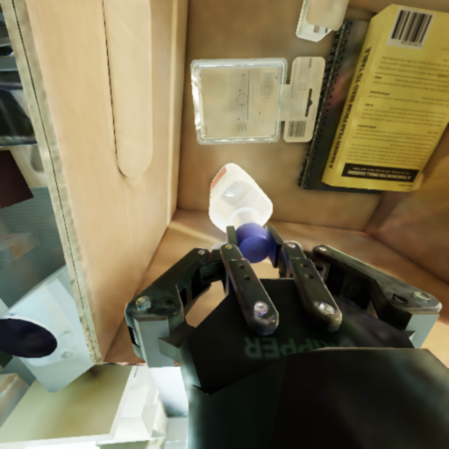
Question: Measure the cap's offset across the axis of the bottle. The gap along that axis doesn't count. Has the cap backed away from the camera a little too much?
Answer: Yes
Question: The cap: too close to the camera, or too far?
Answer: Too far
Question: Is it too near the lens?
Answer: No
